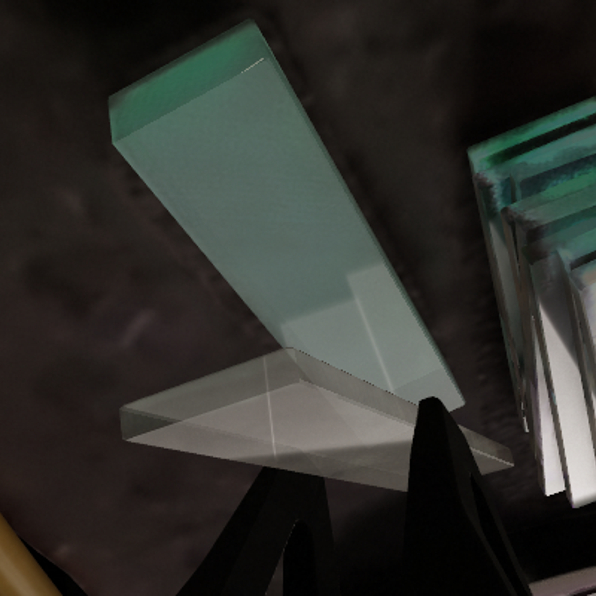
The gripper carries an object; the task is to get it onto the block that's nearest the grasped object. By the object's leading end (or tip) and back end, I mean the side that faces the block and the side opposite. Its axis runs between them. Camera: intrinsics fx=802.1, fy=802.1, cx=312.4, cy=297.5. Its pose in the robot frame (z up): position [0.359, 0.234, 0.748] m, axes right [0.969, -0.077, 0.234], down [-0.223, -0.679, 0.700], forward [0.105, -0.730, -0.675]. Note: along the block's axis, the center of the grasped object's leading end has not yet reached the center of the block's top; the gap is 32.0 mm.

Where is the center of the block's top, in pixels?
[330, 304]
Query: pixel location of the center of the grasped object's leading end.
[370, 432]
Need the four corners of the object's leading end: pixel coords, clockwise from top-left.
[116, 406], [291, 344], [510, 447], [408, 475]
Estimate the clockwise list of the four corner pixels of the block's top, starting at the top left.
[107, 142], [268, 52], [468, 404], [366, 451]
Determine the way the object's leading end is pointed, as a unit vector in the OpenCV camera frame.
[-0.19, -0.91, 0.38]
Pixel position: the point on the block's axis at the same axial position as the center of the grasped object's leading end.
[371, 421]
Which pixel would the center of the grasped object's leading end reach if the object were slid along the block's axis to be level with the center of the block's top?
[330, 316]
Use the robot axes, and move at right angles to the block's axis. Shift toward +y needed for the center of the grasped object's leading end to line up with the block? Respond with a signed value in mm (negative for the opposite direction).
3.7
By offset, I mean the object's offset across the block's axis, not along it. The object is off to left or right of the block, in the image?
Left
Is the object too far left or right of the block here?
left
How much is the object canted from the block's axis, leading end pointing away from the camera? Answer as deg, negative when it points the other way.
-20
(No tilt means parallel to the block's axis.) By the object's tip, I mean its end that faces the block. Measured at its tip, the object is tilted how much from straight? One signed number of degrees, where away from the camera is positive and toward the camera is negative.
-20°
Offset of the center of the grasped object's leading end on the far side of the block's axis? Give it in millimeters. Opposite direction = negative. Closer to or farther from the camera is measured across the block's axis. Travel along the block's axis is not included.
3.6
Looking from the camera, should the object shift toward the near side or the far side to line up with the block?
Near side
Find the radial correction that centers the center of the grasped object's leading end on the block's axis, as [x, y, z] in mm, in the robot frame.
[0.4, 3.7, 0.0]
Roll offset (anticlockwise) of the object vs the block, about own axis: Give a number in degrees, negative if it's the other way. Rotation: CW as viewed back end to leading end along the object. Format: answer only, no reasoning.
7
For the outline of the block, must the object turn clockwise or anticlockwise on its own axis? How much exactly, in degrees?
Clockwise, 7°
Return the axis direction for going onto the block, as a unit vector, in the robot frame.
[0.00, 0.00, -1.00]
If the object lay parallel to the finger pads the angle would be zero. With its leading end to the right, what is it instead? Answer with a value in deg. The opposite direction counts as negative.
0
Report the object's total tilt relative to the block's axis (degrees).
21°
